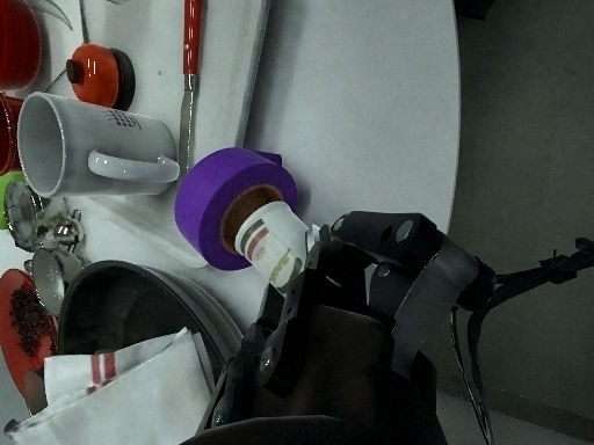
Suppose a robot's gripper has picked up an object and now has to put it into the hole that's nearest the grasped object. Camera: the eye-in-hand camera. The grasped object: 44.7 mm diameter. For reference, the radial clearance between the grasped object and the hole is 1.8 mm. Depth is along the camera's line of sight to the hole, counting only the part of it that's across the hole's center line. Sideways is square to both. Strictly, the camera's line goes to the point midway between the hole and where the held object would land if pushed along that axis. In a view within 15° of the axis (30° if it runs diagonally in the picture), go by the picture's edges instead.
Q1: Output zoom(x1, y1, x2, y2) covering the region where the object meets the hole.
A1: zoom(170, 160, 320, 310)
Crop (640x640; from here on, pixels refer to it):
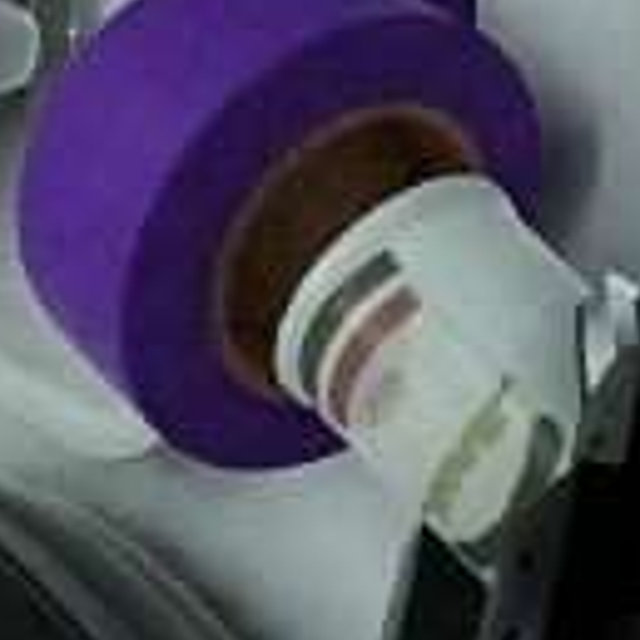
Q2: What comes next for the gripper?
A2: Tilt the object's tail end 8° up in the image and 11° closer to the camera, pivoting on its leading end. Then slide it straight in.
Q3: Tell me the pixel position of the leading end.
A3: (393, 287)
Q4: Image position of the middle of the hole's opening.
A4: (360, 258)
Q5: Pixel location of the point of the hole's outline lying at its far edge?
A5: (433, 313)
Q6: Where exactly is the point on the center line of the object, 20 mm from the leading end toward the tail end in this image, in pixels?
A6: (477, 372)
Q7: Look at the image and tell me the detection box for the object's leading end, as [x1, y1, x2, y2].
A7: [271, 171, 502, 395]
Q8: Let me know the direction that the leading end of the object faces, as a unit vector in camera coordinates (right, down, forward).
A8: [-0.67, -0.62, 0.41]
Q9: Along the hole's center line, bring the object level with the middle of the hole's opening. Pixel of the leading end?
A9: (360, 262)
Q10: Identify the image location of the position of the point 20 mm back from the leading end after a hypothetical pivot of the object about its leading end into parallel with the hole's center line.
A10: (478, 351)
